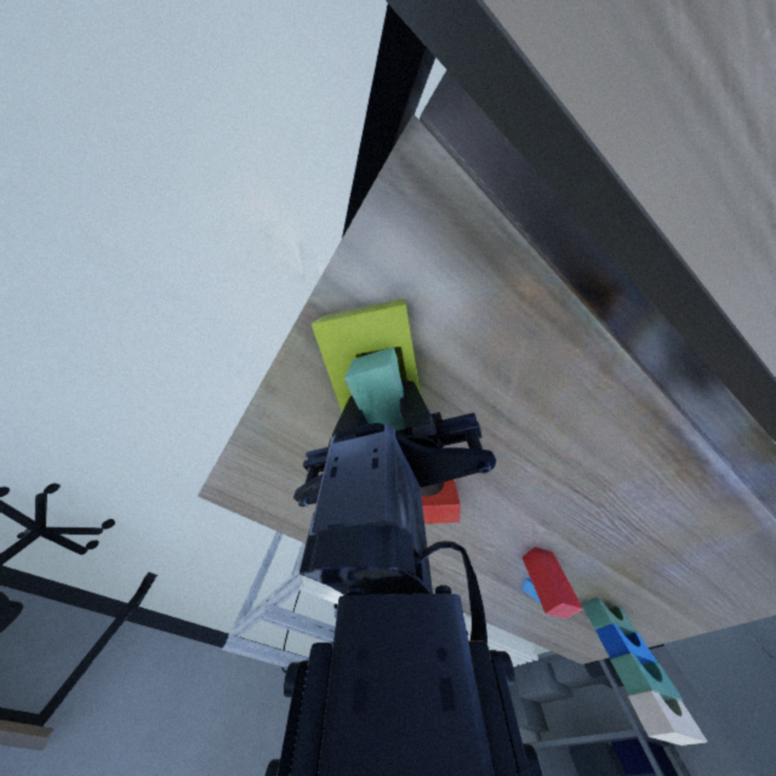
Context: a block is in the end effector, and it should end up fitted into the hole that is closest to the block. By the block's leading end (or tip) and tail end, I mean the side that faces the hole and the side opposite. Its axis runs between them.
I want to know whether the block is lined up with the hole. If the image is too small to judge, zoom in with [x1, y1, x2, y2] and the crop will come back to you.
[290, 330, 460, 500]
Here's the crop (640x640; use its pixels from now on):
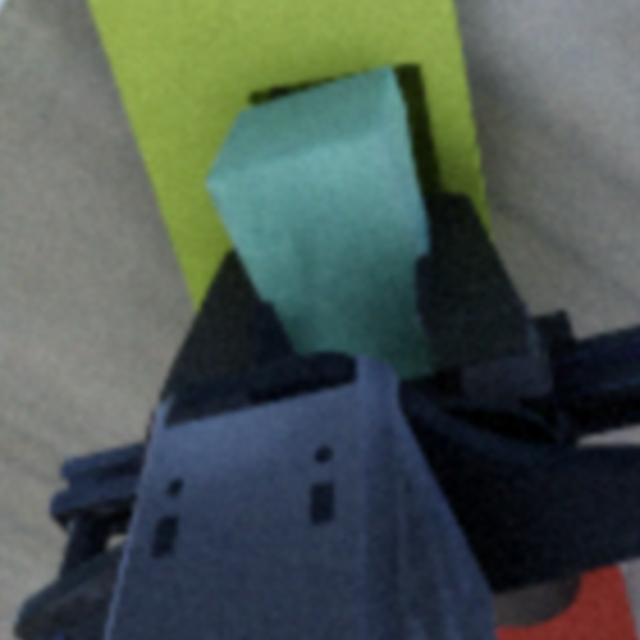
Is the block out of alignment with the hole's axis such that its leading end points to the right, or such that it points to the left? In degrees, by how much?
right, 1°
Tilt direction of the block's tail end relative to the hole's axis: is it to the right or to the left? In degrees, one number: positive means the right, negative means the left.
-1
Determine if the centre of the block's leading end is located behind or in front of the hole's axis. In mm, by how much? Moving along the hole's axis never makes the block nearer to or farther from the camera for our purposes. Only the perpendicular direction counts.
in front, 2 mm
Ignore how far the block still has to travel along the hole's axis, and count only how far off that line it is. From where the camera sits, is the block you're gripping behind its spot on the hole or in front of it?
In front
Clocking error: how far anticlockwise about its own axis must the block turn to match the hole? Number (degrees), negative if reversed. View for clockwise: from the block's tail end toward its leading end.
-8
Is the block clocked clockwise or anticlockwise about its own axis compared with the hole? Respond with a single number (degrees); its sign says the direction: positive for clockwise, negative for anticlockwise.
-8
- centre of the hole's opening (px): (367, 231)
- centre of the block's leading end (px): (369, 229)
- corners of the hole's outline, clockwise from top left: (246, 92), (419, 60), (473, 352), (325, 373)
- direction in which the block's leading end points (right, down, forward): [0.06, -0.48, 0.87]
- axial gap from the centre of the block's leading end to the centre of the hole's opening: 3 mm
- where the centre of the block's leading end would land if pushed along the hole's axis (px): (370, 223)
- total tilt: 2°
